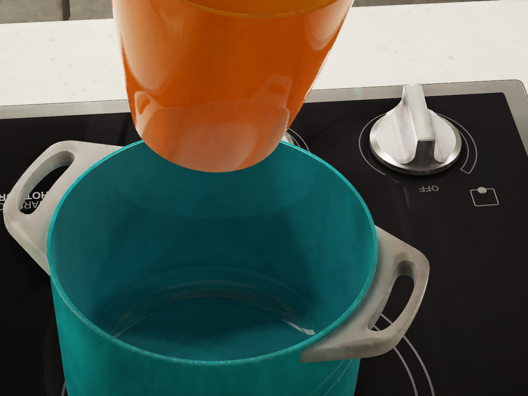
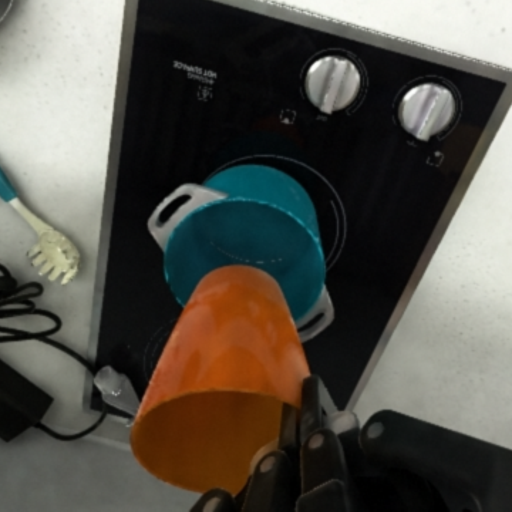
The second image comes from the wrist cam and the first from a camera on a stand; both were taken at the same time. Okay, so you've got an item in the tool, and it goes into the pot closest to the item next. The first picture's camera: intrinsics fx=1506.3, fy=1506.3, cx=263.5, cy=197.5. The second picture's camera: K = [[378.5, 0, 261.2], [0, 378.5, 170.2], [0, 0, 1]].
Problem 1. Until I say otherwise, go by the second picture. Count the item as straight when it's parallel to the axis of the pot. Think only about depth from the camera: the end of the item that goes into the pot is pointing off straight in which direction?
Toward the camera

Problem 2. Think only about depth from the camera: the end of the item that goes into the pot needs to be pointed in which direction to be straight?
Away from the camera

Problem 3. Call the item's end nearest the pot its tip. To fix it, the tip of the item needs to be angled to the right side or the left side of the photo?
It needs to be angled to the right side.

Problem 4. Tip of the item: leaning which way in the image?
Left

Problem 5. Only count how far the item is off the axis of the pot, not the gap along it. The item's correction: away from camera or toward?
Away from the camera.

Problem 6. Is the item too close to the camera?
Yes.

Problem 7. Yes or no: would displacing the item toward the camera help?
No
